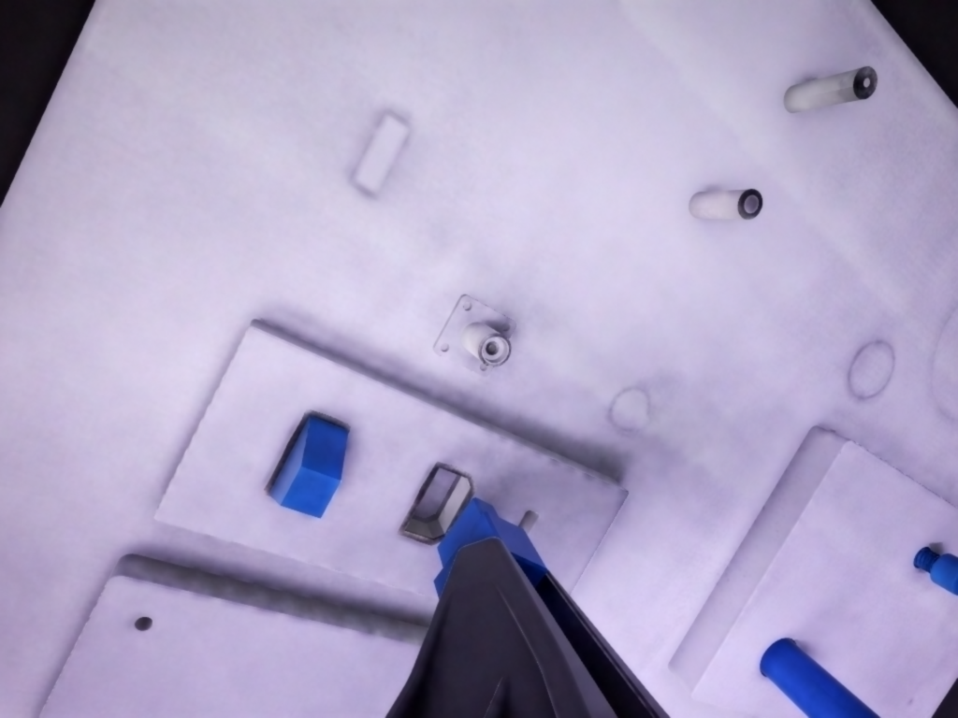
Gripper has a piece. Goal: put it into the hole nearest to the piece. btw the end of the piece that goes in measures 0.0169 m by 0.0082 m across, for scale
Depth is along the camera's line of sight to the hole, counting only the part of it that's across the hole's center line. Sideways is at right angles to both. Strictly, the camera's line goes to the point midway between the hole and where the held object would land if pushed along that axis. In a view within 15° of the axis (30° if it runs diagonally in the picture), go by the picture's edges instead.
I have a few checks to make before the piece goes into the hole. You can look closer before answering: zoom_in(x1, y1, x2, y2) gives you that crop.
zoom_in(380, 420, 540, 580)
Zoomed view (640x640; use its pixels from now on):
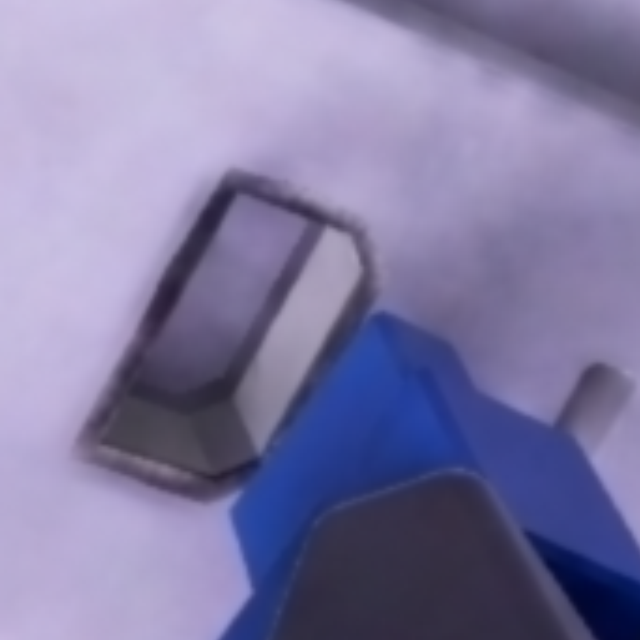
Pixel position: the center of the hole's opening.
(242, 344)
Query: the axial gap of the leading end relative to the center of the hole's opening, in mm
11
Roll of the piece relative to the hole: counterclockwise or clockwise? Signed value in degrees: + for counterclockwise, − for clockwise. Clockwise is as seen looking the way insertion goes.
-5
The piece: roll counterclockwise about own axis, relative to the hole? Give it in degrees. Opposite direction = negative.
-5
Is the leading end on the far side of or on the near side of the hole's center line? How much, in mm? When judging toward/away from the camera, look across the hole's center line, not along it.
3 mm to the far side
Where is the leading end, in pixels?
(350, 436)
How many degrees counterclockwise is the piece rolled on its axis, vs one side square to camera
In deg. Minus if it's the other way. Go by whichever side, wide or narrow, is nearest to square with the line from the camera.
35
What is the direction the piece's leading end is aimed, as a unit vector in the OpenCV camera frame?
[-0.27, -0.30, 0.92]
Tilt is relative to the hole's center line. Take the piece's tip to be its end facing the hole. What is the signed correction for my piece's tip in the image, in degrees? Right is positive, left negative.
-3°
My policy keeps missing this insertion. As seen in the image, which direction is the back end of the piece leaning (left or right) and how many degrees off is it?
Left, 3 degrees
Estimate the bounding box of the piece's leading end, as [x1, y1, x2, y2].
[232, 311, 456, 547]
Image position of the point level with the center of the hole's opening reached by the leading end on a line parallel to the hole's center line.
(302, 348)
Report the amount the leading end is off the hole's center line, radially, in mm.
4
